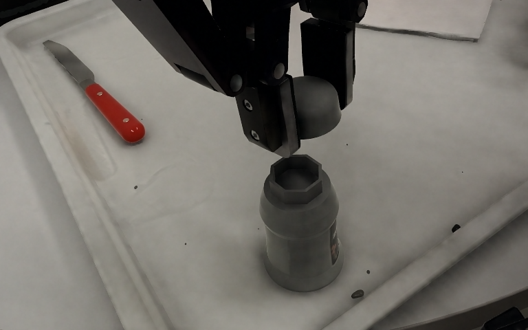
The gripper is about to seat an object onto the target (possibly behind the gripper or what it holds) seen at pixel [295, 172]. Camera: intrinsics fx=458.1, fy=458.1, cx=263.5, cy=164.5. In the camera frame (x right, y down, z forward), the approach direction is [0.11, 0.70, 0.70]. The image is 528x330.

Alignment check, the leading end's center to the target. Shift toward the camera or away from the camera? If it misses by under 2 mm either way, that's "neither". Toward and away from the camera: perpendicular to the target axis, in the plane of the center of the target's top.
toward
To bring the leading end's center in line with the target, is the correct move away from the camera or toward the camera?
toward
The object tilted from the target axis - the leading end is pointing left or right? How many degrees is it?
2° right
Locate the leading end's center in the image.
[304, 115]
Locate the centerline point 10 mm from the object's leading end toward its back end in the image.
[302, 96]
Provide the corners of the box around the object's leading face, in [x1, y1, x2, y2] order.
[268, 94, 341, 139]
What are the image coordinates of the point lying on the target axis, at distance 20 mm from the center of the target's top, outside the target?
[292, 139]
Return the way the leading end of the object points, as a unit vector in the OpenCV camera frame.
[0.14, 0.72, 0.68]
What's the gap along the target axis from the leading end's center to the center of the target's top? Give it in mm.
24.4 mm
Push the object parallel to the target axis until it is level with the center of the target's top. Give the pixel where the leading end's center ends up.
[307, 156]
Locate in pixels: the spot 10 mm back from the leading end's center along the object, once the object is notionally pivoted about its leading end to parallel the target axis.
[303, 96]
